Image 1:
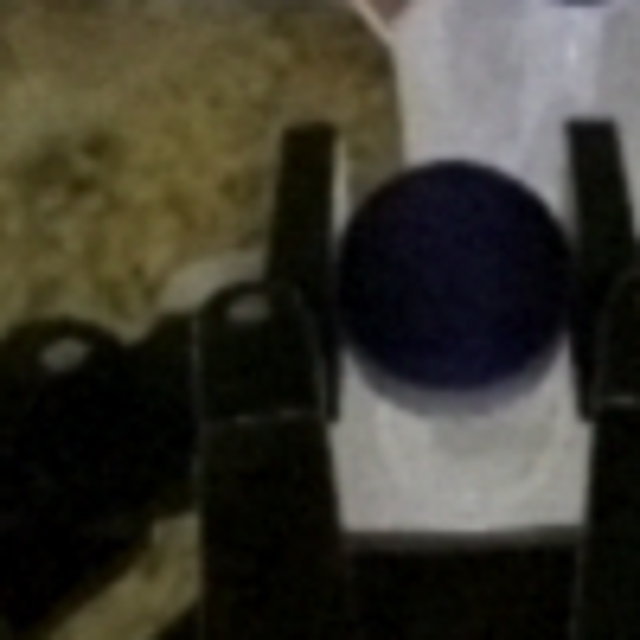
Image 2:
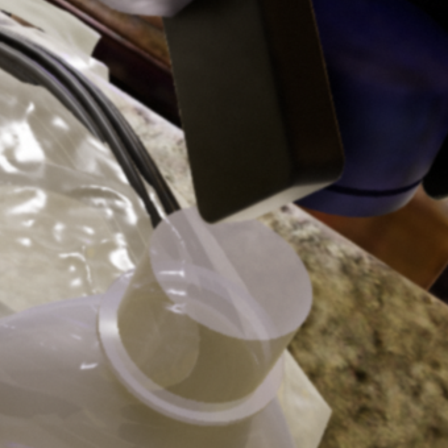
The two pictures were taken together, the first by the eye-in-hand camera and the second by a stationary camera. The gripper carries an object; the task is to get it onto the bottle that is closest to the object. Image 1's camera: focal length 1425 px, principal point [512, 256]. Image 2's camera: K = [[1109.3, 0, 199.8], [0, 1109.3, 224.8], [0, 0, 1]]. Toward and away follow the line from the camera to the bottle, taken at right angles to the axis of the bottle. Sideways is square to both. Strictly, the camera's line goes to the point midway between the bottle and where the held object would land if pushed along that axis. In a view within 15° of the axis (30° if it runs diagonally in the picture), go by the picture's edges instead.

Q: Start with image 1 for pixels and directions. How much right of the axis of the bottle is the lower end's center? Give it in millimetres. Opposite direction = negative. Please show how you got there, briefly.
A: Lower end at [454, 311], bottle at [471, 376]
Gap along the axis ≈ 25.3 mm
Pushed straight on, it lands at [457, 377]
Its miss has a component of 14.1 px left
Scale that way ≈ 6.62 px/mm
Offset = 14.1 / 6.62 = 2.1 mm
Final answer: -2.1
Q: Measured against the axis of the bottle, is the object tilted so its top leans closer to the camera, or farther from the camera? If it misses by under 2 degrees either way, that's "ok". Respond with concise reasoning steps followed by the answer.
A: Lower end at [454, 311]
20 mm back along its center line: [451, 265]
If it were straight, that would be at [451, 247]
The difference has a component of 17.3 px closer to the camera
At about 7.4 px/mm, that's 17.3 / 7.4 = 2.3 mm
Its top leans asin(2.3 / 20) = 7° that way, so its lower end points farther from the camera
Final answer: Closer
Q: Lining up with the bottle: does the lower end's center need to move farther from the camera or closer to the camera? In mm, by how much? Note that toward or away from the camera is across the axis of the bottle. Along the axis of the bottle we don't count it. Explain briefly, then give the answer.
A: Image 1: lower end at [454, 311], bottle at [471, 376]
Image 2: lower end at [310, 144], bottle at [232, 269]
Let g be the gap along the axis, d the offset away from image 1's camera, and s the offset to the right in image 1
s ≈ -2.1 mm
In image 1 it looks 8.7 mm out along the axis: 0.35 g + 0.94 d + 0.01 s = 8.7
In image 2 it looks 19.8 mm out along the axis: 0.74 g - 0.46 d - 0.49 s = 19.8
Solving: g = 25.3 mm, d = -0.1 mm
Final answer: Farther, 0.1 mm
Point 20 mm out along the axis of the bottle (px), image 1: [470, 325]
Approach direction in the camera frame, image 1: [-0.02, 0.43, 0.90]
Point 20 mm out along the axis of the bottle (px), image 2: [283, 173]
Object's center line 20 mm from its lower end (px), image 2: [365, 15]
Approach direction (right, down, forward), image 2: [-0.33, 0.68, 0.66]
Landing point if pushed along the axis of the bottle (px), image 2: [244, 266]
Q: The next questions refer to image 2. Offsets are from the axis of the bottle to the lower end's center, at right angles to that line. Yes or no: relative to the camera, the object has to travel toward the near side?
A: Yes
